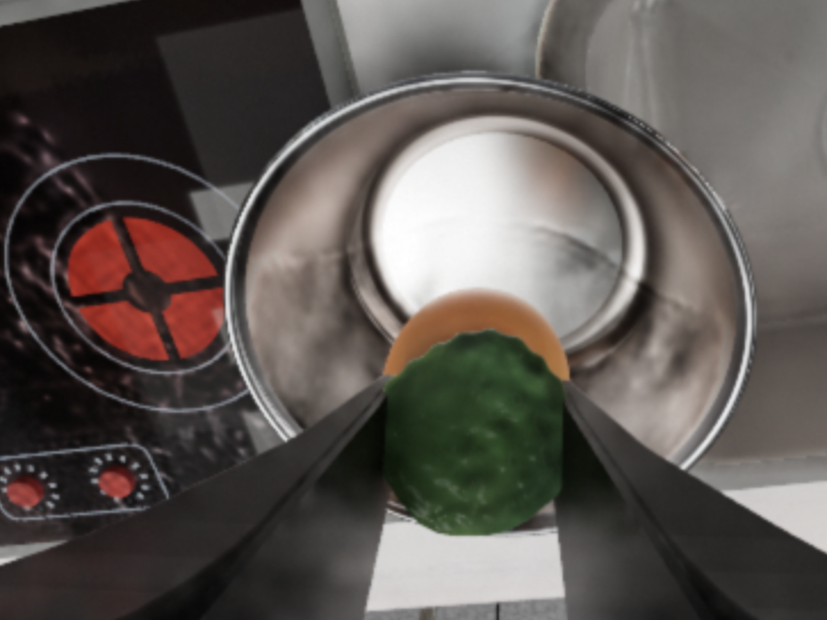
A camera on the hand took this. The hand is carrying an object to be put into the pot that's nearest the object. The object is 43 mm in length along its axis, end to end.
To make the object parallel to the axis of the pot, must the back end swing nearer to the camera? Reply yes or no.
No
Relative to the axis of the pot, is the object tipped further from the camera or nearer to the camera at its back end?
Nearer
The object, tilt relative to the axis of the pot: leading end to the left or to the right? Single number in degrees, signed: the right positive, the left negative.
0
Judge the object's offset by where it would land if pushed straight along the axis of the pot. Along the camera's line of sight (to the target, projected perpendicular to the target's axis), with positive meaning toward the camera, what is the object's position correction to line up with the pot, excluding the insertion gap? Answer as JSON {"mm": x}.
{"mm": 4.5}
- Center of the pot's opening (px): x=482, y=333
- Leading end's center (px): x=478, y=371
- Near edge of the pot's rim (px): x=524, y=84
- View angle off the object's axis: 14°
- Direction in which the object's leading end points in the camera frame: [0.00, 0.04, 1.00]
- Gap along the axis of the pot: 7.7 mm
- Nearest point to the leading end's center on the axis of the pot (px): x=479, y=353
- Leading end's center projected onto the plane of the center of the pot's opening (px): x=482, y=350
